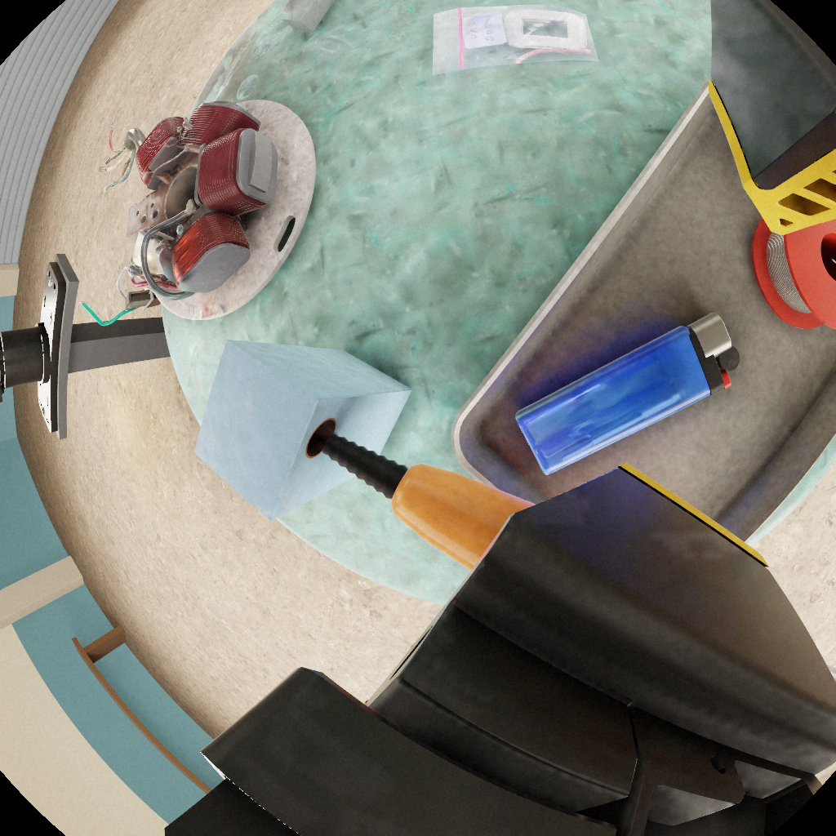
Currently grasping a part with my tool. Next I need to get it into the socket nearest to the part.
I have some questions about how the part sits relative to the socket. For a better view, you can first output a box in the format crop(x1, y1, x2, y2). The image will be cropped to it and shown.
crop(250, 350, 460, 560)
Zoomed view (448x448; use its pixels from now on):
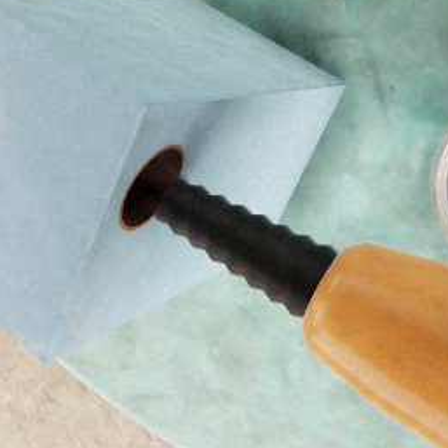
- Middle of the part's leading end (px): (168, 197)
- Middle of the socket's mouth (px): (152, 188)
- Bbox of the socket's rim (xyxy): [122, 148, 181, 227]
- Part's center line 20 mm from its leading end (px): (301, 274)
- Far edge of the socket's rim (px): (166, 198)
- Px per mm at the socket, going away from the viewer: 3.2
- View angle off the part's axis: 68°
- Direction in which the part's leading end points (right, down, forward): [-0.87, -0.45, 0.20]
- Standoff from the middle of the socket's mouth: 1 mm
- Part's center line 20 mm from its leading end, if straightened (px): (296, 282)
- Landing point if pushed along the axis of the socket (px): (161, 193)
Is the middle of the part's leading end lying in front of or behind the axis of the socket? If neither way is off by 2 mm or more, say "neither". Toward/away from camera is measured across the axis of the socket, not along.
Behind
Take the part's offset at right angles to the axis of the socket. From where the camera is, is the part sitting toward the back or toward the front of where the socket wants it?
back
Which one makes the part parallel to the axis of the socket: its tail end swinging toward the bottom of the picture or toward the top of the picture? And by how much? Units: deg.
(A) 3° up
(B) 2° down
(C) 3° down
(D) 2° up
C
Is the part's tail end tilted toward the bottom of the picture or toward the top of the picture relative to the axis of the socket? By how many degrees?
3° up
